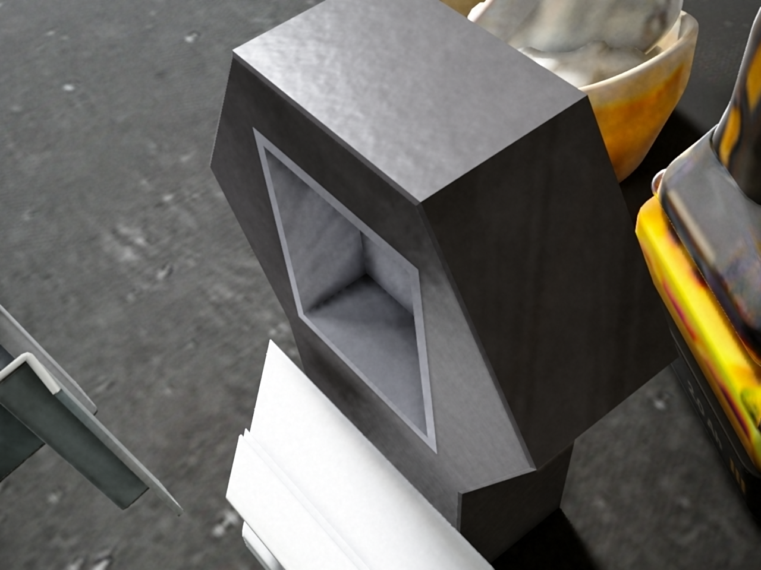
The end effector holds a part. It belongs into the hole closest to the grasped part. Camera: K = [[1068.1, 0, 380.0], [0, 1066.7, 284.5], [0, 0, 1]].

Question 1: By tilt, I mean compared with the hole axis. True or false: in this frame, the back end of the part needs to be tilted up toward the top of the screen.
True
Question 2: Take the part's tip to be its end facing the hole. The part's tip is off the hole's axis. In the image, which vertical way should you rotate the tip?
Down
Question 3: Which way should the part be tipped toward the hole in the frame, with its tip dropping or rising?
dropping
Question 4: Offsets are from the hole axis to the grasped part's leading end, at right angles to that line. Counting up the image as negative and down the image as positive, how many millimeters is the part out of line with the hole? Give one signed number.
-17 mm
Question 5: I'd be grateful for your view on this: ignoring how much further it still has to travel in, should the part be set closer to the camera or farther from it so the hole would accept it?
farther
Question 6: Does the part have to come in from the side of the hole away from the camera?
No
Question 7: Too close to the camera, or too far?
Too close.
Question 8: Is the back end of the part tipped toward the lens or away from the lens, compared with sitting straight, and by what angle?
Away from the lens, 6°
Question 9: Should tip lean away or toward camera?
away
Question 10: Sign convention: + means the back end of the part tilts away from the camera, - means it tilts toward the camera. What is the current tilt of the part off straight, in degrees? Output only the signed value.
+6
